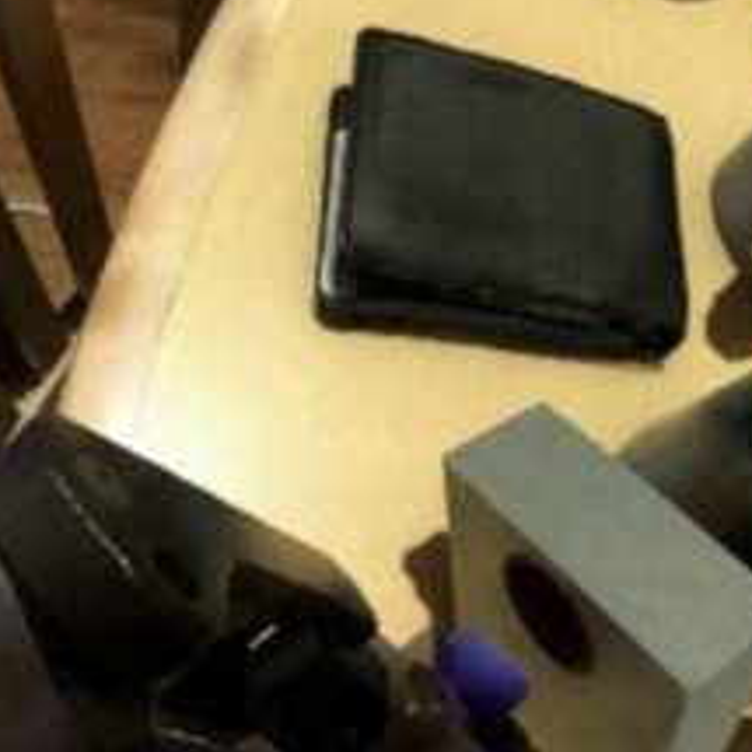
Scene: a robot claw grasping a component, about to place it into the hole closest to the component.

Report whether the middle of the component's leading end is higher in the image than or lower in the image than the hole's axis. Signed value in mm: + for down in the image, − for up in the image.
+1.9
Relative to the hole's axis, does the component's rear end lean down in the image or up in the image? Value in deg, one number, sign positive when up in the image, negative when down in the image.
-11
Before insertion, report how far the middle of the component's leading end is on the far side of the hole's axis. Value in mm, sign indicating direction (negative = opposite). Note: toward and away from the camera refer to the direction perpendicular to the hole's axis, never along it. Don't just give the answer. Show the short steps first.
Leading end at [492, 663], hole at [546, 615]
Gap along the axis ≈ 12.5 mm
Pushed straight in, it lands at [541, 630]
Its miss has a component of 12.3 px farther from the camera
Scale that way ≈ 1.94 px/mm
Offset = 12.3 / 1.94 = 6.3 mm
=> +6.3
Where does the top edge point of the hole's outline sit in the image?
[511, 563]
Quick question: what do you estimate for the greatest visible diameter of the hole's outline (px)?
124
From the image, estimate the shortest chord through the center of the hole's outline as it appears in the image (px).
49
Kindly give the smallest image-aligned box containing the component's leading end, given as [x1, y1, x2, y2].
[456, 627, 530, 698]
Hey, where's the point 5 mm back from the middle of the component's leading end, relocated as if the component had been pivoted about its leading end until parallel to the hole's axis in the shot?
[472, 676]
